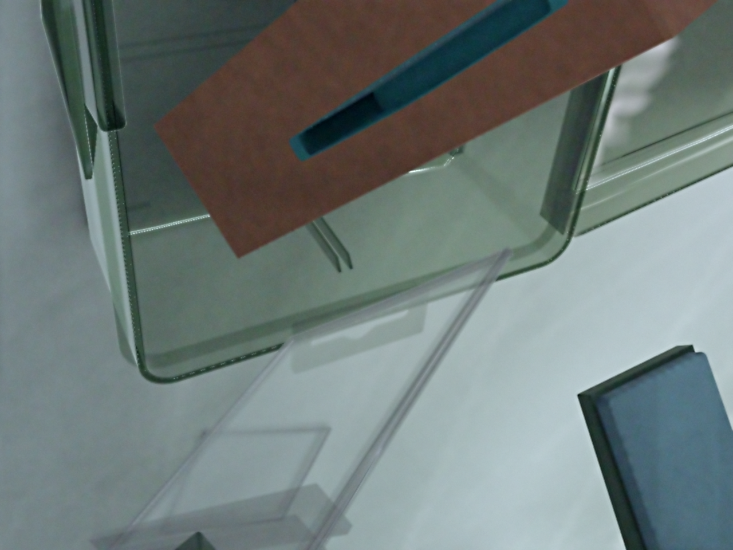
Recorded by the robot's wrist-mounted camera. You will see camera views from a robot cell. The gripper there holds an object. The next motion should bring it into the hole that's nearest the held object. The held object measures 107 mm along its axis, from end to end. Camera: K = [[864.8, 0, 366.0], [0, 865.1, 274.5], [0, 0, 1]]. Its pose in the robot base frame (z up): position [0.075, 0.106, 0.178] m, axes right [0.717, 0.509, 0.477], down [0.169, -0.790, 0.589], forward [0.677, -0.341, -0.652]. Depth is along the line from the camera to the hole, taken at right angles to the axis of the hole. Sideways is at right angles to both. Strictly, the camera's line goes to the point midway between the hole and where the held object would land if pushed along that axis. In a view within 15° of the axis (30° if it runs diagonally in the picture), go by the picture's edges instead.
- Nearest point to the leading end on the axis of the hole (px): (373, 103)
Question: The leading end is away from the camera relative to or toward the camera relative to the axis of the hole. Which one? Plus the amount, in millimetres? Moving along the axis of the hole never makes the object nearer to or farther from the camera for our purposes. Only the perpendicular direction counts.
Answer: Away, 23 mm
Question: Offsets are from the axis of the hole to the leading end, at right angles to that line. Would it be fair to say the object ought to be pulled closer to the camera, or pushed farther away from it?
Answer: pulled
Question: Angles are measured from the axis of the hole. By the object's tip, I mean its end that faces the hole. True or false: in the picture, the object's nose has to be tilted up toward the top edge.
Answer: False
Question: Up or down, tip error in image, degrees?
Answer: Up 8.6°
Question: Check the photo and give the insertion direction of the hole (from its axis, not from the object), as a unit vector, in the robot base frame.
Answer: [0.78, 0.46, -0.42]
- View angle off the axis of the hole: 40.6°
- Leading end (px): (390, 299)
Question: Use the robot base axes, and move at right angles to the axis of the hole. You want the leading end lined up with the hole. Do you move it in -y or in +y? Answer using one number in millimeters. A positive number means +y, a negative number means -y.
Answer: 27
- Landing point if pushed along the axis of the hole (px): (417, 275)
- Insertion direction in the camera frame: [0.59, -0.48, 0.64]
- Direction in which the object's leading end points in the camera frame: [0.44, -0.56, 0.70]
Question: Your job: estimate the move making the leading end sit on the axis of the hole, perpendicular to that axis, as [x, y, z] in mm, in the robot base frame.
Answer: [-19.4, 27.3, -6.0]
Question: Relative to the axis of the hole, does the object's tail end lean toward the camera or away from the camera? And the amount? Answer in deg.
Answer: Toward, 5.5°
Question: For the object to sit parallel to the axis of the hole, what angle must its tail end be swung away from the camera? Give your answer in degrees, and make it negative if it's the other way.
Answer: 5.5
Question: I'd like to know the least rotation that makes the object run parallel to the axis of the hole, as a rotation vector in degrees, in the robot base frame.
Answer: [5, -9, -1]
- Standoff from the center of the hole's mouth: 8 mm
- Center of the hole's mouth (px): (405, 84)
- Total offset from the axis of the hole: 34 mm
